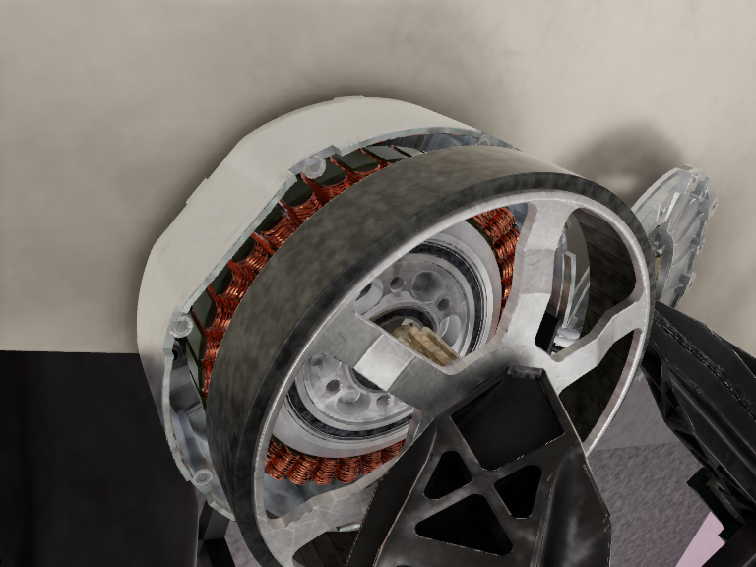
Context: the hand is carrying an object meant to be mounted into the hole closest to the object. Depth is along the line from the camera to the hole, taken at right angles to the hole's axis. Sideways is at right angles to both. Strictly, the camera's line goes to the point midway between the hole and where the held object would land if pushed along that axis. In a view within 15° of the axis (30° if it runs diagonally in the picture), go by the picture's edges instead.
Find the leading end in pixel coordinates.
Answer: (401, 337)

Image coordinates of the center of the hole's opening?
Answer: (394, 350)

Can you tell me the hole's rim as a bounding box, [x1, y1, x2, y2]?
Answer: [362, 318, 424, 380]

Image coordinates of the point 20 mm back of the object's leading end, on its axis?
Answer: (458, 394)

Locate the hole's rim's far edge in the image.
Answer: (411, 367)

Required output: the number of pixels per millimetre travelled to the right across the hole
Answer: 4.8

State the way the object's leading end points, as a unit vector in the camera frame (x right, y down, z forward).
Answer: [-0.49, -0.44, 0.75]

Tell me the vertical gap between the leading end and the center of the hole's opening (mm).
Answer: 2.0 mm

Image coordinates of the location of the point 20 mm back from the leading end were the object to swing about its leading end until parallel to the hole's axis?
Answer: (457, 393)

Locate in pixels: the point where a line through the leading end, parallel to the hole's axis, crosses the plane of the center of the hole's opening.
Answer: (396, 332)

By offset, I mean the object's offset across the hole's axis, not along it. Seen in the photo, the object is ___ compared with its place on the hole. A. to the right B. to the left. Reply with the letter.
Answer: A

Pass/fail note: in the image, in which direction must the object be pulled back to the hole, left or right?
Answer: Left

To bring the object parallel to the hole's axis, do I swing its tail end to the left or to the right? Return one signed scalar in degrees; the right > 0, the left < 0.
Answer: 0

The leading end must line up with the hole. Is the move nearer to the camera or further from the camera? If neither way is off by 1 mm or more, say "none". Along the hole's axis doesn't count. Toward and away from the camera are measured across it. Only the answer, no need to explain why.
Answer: Further

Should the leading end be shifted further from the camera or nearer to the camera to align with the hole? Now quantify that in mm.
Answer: Further, 3.4 mm
